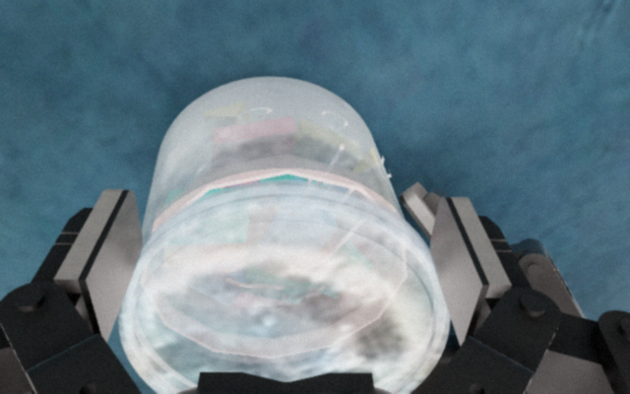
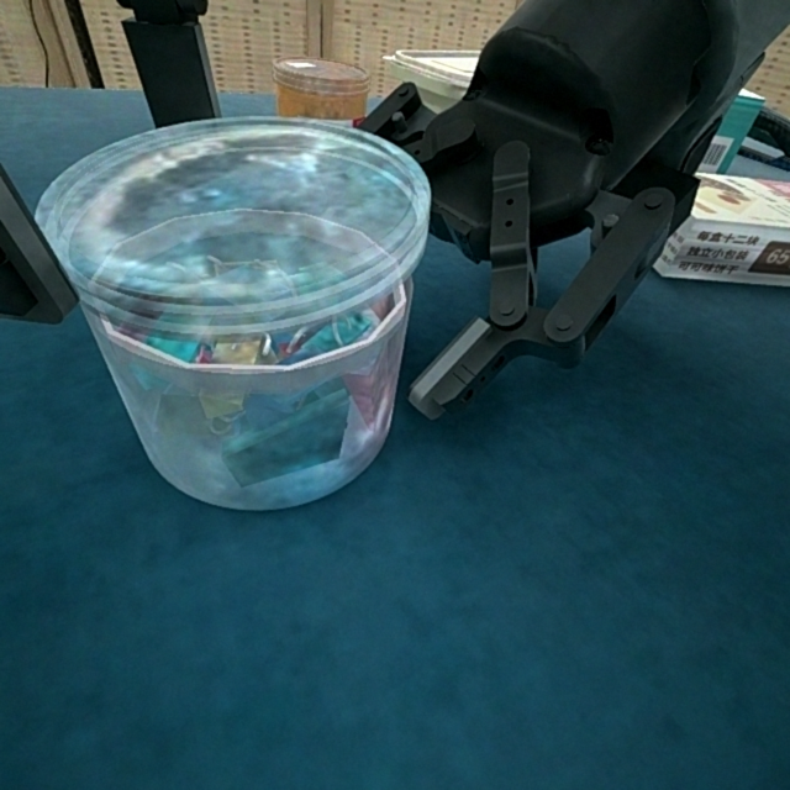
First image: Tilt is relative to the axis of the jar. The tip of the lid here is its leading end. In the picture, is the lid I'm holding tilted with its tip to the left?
No
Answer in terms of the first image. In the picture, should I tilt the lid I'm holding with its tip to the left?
Yes
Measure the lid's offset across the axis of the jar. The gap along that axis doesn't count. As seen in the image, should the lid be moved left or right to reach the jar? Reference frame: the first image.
Left
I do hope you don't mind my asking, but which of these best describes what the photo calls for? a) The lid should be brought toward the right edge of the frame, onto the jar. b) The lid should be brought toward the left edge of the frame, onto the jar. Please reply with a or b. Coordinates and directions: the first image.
b
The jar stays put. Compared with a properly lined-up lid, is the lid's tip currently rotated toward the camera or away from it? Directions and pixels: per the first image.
The tip is rotated 4.8° away from the camera.
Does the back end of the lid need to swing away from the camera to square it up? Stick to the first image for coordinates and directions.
Yes
